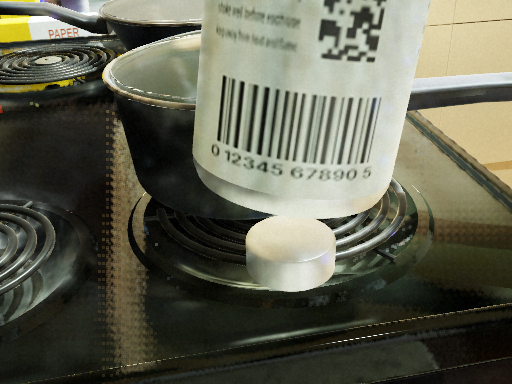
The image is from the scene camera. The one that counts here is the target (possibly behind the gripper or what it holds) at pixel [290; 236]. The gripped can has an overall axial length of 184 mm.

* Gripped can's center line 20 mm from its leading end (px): (299, 107)

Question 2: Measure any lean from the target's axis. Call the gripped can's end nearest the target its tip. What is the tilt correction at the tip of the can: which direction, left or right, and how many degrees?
Right, 8.0°

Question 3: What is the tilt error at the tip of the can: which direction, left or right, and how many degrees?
Left, 8.0°
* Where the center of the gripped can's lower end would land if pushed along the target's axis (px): (289, 237)
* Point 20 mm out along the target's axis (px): (290, 174)
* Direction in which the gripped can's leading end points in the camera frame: [-0.11, 0.91, 0.39]
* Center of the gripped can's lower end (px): (288, 178)

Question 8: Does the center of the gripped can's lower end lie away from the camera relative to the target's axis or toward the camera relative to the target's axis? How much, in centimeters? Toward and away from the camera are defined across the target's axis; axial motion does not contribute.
Toward, 0.04 cm
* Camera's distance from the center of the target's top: 16.7 cm

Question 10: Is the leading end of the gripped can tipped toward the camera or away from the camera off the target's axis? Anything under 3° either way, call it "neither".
Toward
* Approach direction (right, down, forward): [0.03, 0.87, 0.48]
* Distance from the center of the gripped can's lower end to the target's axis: 0.06 cm
